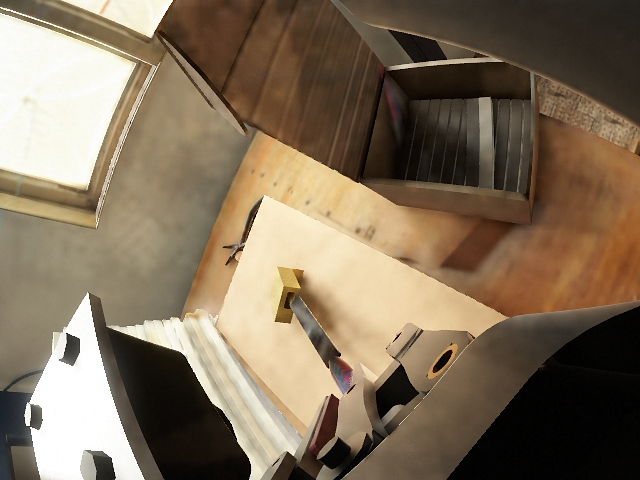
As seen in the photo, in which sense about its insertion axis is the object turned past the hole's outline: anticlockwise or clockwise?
clockwise

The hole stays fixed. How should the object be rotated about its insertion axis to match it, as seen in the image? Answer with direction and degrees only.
counterclockwise 25 degrees

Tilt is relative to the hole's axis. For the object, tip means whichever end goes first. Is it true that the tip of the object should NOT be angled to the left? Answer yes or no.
yes

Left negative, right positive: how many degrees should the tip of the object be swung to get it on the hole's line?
5°

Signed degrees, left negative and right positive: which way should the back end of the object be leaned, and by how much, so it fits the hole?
-5°

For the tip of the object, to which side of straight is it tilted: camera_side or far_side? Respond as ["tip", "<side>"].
["tip", "far_side"]

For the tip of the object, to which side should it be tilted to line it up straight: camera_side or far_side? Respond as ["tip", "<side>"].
["tip", "camera_side"]

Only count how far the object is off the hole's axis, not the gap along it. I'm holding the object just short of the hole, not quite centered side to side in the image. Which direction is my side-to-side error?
Rightward.
